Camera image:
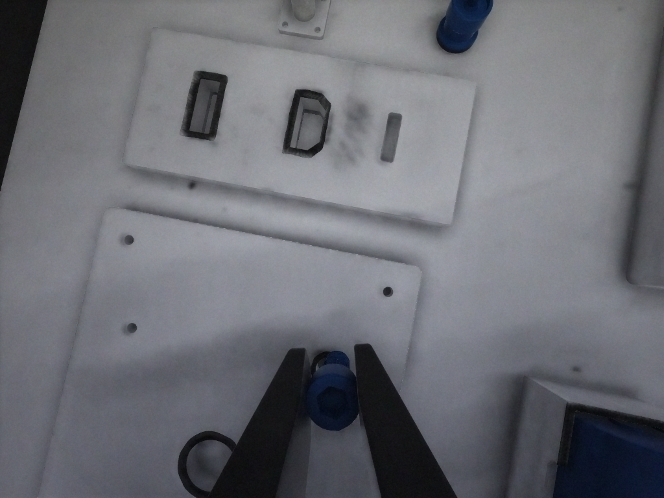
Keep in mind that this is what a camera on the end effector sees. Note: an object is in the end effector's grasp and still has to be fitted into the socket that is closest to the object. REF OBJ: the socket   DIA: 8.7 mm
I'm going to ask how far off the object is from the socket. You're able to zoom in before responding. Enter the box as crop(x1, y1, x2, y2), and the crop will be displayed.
crop(290, 320, 390, 420)
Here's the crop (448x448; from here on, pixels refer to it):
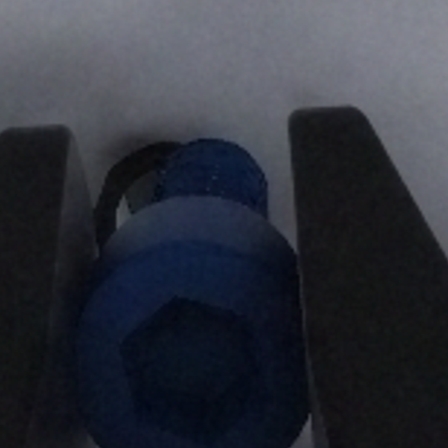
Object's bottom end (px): [211, 193]
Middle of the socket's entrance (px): [174, 226]
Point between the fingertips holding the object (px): [177, 167]
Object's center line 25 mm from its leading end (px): [194, 344]
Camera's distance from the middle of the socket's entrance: 10.6 cm
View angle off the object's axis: 17°
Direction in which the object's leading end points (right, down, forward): [0.05, 0.06, 1.00]
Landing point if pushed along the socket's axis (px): [211, 182]
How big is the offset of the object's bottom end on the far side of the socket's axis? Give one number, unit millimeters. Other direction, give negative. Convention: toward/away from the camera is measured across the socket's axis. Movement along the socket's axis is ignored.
-3.5
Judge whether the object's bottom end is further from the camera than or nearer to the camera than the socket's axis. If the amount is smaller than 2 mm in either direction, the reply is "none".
Nearer
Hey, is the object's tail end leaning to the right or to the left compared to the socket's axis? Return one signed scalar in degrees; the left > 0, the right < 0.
1
